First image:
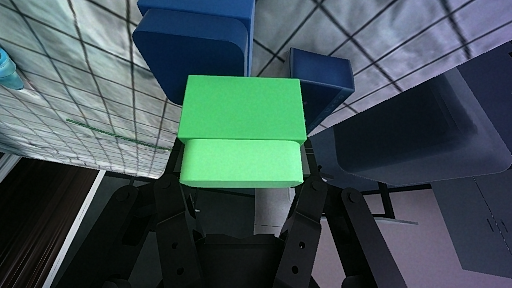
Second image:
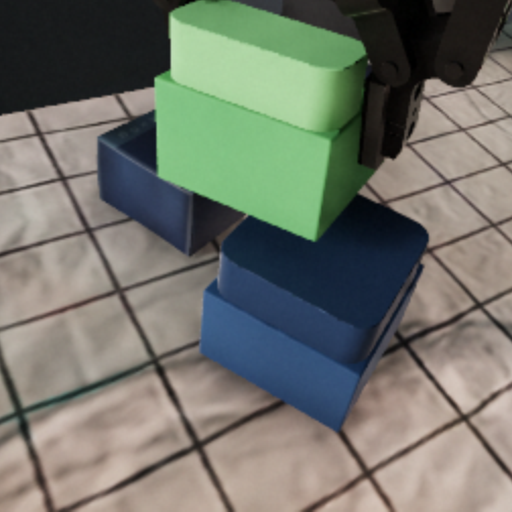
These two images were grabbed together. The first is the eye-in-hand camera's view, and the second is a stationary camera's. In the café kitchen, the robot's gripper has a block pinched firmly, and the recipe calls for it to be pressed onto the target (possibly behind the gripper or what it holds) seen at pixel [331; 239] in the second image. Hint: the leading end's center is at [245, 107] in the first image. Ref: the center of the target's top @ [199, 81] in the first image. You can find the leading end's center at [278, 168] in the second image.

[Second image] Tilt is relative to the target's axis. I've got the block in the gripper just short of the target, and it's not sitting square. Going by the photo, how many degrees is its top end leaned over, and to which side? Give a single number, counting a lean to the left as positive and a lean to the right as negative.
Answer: 3.1°

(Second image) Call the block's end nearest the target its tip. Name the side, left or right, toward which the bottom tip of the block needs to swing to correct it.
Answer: left

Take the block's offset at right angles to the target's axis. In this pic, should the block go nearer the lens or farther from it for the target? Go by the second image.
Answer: Nearer

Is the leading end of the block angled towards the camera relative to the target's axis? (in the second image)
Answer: yes

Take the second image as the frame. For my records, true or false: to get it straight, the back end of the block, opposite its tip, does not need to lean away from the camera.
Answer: True

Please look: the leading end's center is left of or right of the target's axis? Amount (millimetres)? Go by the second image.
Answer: 24 mm left

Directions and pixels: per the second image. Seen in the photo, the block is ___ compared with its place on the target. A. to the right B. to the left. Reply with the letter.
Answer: B

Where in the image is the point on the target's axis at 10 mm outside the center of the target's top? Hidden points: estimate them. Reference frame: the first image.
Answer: [195, 92]

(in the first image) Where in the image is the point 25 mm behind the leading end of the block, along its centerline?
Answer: [244, 139]

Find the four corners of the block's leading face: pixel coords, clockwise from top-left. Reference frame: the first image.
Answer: [187, 74], [299, 78], [279, 128], [210, 126]

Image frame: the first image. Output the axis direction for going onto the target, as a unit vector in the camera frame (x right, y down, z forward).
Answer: [0.08, -0.90, 0.43]

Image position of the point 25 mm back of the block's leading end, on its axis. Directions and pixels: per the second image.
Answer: [285, 108]

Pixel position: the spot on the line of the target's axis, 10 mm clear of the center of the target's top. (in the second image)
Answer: [336, 219]

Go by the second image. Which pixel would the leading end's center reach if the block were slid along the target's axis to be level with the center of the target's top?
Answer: [276, 181]

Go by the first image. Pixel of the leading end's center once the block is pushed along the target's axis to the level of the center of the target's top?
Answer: [246, 101]
